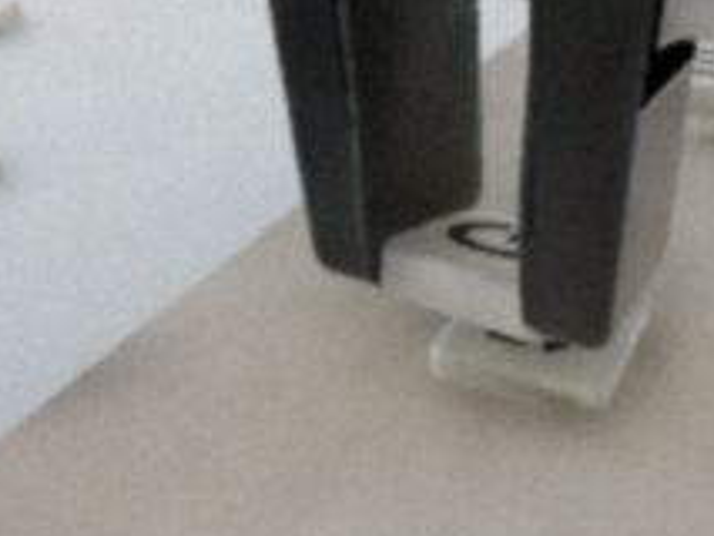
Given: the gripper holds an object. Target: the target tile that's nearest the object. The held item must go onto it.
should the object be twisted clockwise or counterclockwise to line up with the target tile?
counterclockwise

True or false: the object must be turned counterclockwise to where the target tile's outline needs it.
True

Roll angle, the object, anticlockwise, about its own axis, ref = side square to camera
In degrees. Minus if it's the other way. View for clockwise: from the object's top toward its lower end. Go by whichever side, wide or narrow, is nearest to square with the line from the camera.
-31

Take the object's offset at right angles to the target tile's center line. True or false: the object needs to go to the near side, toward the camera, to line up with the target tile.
False

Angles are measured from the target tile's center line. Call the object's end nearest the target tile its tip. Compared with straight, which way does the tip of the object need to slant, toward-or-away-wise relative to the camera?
Away from the camera

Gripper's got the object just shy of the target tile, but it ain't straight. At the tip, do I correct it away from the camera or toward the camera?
Away

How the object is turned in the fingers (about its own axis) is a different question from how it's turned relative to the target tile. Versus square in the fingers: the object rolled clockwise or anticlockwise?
clockwise

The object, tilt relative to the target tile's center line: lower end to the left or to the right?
left
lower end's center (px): (499,289)
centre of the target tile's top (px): (545,316)
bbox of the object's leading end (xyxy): [357, 247, 623, 346]
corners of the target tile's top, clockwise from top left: (501,251), (654,286), (598,396), (421,349)
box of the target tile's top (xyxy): [421, 251, 654, 396]
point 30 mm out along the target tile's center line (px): (537,32)
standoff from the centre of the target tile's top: 6 mm
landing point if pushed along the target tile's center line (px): (502,333)
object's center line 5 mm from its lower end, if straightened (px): (496,247)
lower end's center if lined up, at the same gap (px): (543,272)
